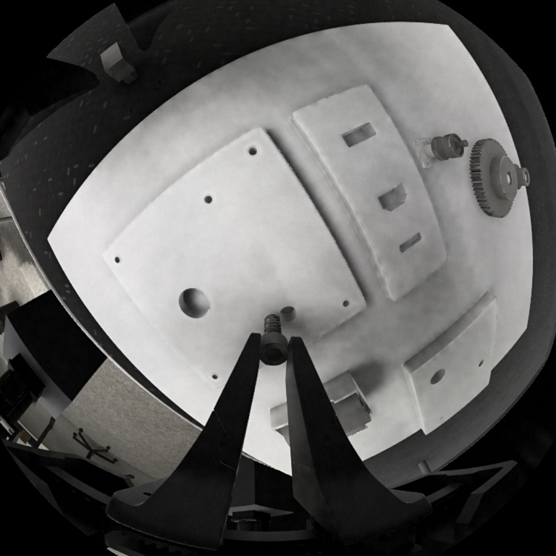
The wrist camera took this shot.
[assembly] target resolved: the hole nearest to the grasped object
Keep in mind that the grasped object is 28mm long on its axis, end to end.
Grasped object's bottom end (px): (272, 320)
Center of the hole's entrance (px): (288, 314)
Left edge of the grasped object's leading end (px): (264, 321)
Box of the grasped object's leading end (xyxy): [264, 313, 280, 327]
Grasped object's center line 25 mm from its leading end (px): (273, 349)
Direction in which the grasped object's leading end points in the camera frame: [-0.05, -0.33, 0.94]
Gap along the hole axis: 0.23 cm
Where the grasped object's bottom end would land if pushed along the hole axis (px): (272, 318)
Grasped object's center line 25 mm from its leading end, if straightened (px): (274, 348)
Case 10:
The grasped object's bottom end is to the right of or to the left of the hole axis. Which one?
Left
